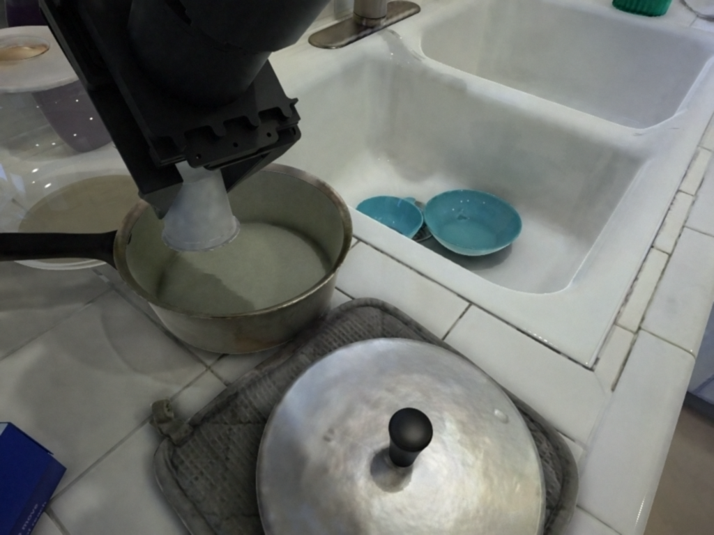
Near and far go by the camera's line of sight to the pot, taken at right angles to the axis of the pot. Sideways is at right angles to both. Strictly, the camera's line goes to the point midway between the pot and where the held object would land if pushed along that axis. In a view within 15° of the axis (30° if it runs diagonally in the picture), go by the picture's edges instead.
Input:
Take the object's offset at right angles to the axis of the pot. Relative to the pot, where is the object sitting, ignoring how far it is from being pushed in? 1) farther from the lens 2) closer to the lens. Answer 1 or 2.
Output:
2
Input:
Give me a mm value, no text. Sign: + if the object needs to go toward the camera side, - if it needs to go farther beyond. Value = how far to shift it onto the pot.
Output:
-2.0
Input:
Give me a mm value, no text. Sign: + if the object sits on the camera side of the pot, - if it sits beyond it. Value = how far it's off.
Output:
2.0
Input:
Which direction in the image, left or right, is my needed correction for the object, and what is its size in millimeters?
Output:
Right, 24.1 mm
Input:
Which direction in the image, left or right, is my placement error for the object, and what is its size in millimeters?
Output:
Left, 24.1 mm
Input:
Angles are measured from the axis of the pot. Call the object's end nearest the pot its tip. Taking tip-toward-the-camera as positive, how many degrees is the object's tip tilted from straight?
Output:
8 degrees
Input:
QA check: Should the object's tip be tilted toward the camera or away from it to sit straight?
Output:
The tip should be tilted 8° away from the camera.
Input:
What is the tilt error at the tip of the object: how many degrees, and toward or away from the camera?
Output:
8° toward the camera
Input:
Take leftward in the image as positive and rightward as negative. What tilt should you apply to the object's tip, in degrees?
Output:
-2°
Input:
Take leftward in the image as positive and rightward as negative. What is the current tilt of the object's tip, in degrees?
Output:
2°
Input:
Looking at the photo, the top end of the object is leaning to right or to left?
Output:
right
